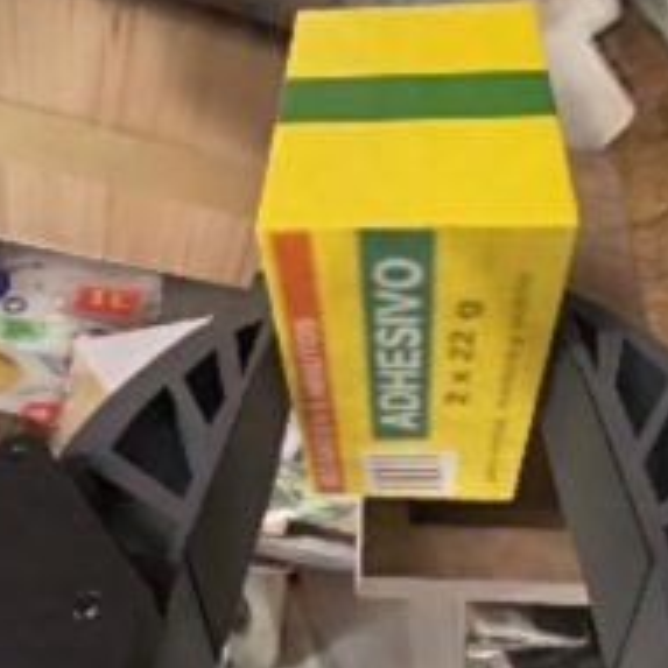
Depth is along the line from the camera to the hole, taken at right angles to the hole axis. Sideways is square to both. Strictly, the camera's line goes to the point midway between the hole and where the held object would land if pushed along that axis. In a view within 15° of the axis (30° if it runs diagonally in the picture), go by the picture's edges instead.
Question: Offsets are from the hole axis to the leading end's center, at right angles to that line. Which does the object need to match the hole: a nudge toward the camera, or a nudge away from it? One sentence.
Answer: It needs a nudge away from the camera.

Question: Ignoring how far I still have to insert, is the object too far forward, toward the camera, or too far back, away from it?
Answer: It's too far forward.

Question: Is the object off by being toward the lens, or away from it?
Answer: Toward the lens, 9.8 mm.

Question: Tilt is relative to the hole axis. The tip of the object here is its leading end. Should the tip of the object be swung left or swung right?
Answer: It should be swung left.

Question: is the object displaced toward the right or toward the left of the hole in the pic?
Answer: toward the left

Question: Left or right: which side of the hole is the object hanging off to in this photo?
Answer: left

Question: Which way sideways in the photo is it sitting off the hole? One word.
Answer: left

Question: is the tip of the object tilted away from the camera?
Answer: no

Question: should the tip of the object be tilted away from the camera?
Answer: yes
